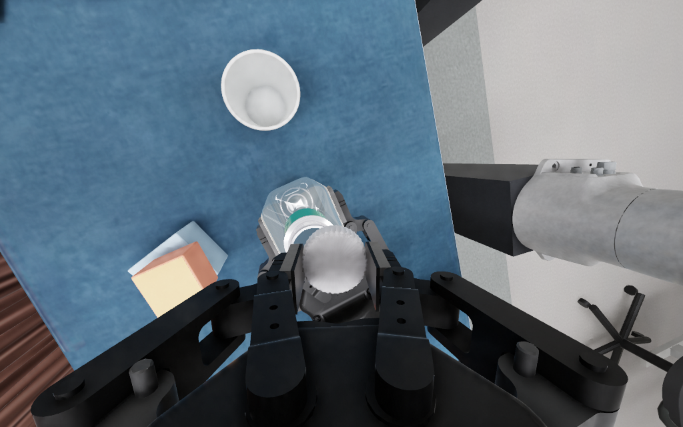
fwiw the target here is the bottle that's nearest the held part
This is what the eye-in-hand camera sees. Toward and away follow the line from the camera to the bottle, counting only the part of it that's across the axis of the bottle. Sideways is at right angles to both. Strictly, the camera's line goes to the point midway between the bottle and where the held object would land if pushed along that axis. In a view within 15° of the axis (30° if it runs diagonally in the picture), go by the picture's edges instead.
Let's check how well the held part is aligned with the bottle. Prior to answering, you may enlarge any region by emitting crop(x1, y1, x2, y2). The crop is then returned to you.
crop(260, 210, 390, 340)
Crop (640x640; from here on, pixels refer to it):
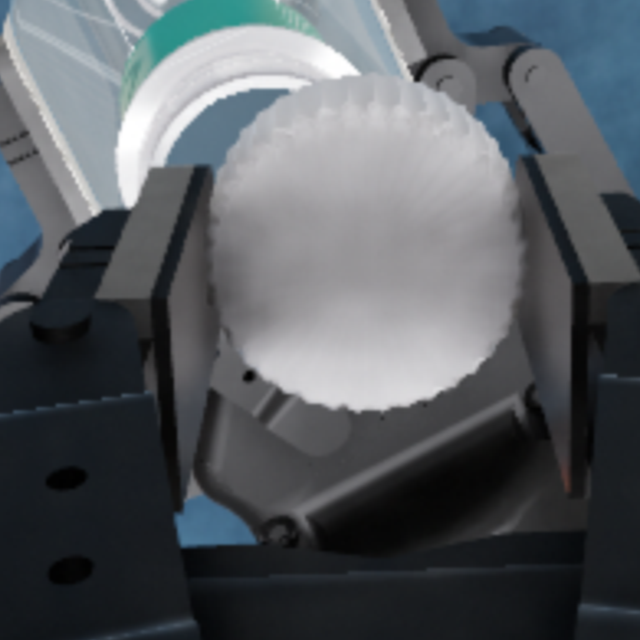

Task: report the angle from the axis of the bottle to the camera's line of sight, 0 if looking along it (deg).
20

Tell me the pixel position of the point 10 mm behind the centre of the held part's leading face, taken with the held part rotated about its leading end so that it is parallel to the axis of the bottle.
(382, 249)

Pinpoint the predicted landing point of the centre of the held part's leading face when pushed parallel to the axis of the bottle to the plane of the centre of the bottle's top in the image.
(342, 182)

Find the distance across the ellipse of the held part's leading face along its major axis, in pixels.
309

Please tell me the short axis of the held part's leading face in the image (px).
290

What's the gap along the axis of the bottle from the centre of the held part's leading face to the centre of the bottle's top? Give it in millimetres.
14.6 mm

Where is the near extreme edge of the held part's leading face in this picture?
(299, 83)

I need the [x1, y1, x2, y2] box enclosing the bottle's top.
[147, 76, 381, 301]

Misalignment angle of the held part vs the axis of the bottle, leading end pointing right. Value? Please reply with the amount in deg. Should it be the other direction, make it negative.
10

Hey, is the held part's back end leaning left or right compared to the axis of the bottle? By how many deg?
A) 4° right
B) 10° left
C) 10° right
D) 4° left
B

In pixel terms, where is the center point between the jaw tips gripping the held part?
(368, 257)

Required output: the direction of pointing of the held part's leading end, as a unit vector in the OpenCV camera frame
[-0.03, -0.20, 0.98]

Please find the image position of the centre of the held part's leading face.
(365, 219)

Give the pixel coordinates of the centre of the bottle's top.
(266, 190)
